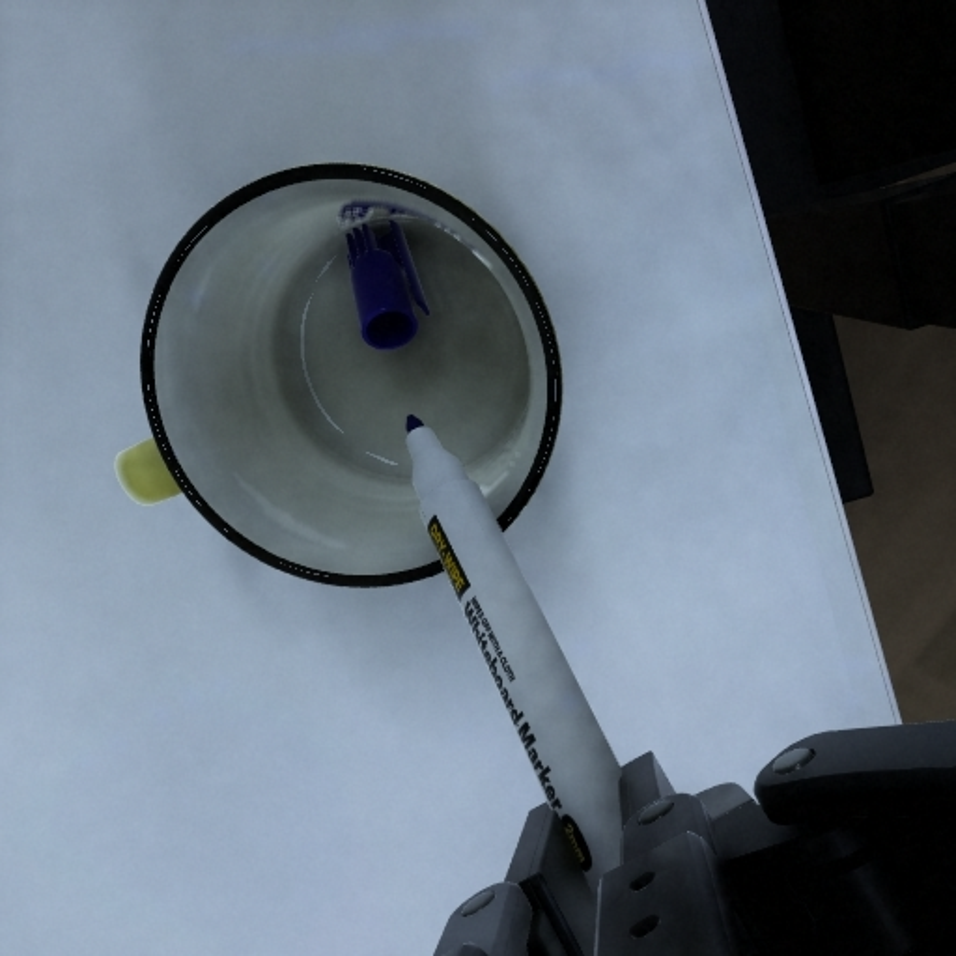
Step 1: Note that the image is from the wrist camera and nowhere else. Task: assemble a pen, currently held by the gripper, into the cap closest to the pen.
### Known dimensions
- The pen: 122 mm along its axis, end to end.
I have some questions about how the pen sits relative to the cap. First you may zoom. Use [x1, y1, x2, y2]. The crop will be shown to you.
[260, 190, 580, 510]
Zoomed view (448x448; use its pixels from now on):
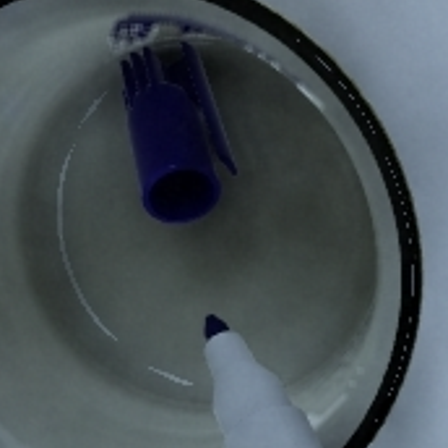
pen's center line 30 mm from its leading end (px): x=268, y=442
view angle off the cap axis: 44 degrees
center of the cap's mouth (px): x=181, y=195
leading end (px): x=209, y=316
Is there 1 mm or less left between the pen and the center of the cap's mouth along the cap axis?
no
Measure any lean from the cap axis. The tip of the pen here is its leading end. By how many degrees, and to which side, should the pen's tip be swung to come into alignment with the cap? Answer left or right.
9 degrees, right
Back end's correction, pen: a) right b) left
b
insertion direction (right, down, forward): [-0.23, -0.79, 0.57]
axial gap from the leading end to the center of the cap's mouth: 33.3 mm
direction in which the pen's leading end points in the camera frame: [-0.37, -0.73, 0.57]
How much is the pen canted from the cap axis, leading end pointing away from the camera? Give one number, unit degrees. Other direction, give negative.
2
